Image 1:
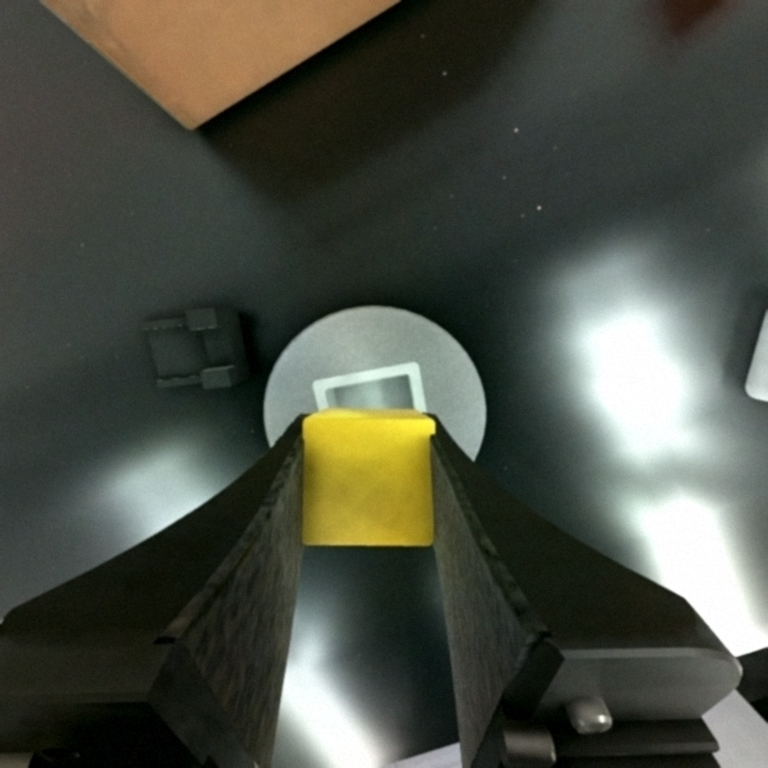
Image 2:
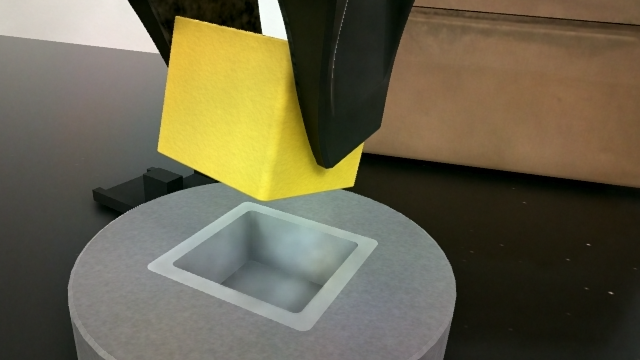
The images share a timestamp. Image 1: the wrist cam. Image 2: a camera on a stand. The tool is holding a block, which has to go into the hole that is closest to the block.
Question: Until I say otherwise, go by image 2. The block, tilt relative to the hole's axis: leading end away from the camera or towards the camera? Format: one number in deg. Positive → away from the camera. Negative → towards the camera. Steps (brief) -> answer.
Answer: If it were straight, the block would be seen about 67° from end-on
It's seen about 75° from end-on
Its back end leans 75 - 67 = 8° away from the camera, so its leading end points towards the camera
Answer: -8
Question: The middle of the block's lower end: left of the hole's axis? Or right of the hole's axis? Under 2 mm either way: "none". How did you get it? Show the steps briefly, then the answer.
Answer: Leading end at [258, 169], hole at [270, 253]
Gap along the axis ≈ 25.9 mm
Pushed straight in, it lands at [257, 259]
Its miss has a component of 13.1 px left
Scale that way ≈ 3.77 px/mm
Offset = 13.1 / 3.77 = 3.5 mm
Answer: left
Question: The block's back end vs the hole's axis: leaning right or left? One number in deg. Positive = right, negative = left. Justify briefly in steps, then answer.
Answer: Leading end at [258, 169]
30 mm back along its center line: [282, 43]
If it were straight, that would be at [260, 42]
The difference has a component of 22.0 px right
At about 4.52 px/mm, that's 22.0 / 4.52 = 4.9 mm
Its back end leans asin(4.9 / 30) = 9° that way, so its leading end points left
Answer: 9
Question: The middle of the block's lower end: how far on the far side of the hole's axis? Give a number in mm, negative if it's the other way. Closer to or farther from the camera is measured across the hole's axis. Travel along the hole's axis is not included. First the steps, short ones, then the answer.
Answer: Image 2: leading end at [258, 169], hole at [270, 253]
Image 1: leading end at [370, 455], hole at [374, 420]
Let g be the gap along the axis, d the offset away from image 2's camera, and s the offset to the right in image 2
s ≈ -3.5 mm
In image 2 it looks 20.1 mm out along the axis: 0.84 g + 0.54 d + 0.01 s = 20.1
In image 1 it looks 12.8 mm out along the axis: 0.33 g - 0.62 d - 0.71 s = 12.8
Solving: g = 25.8 mm, d = -2.9 mm
Answer: -2.9
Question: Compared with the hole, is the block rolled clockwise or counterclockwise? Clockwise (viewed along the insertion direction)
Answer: clockwise
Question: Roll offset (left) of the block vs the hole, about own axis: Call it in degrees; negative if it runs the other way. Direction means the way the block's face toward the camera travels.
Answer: 12
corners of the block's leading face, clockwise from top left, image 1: [323, 408], [420, 409], [418, 502], [321, 501]
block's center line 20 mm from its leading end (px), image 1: [369, 470]
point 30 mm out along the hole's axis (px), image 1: [371, 448]
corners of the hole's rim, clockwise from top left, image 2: [169, 264], [250, 209], [360, 243], [298, 315]
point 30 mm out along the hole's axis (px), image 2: [273, 149]
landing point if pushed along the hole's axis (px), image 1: [373, 430]
